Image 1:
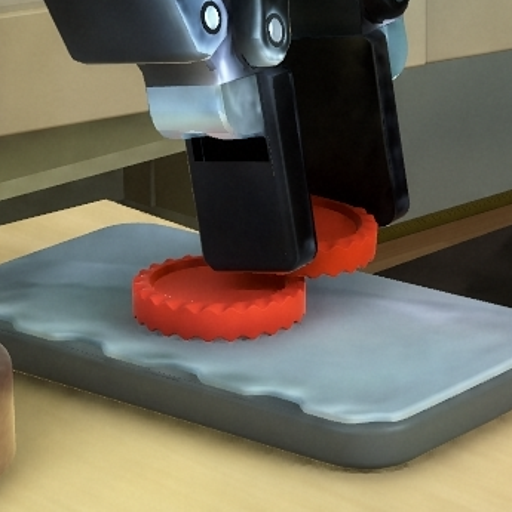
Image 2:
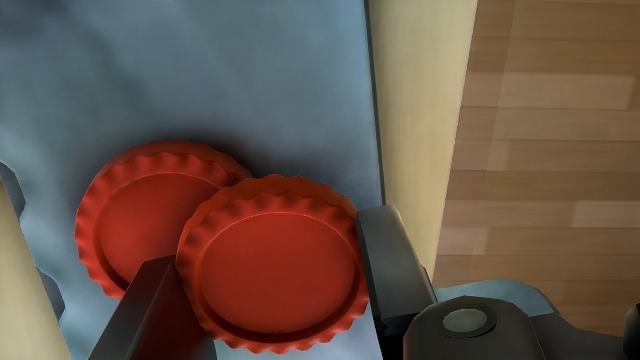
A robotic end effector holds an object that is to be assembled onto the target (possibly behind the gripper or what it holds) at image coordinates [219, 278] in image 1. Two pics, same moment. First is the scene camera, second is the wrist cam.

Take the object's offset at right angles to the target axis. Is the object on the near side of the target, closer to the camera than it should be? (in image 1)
No
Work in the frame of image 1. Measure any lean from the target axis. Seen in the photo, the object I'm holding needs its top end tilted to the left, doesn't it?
Yes
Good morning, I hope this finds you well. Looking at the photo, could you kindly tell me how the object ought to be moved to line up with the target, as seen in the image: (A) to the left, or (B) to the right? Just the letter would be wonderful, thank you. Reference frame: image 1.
A
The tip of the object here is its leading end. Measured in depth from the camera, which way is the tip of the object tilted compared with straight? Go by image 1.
Away from the camera
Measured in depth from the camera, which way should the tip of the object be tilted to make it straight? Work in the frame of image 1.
Toward the camera
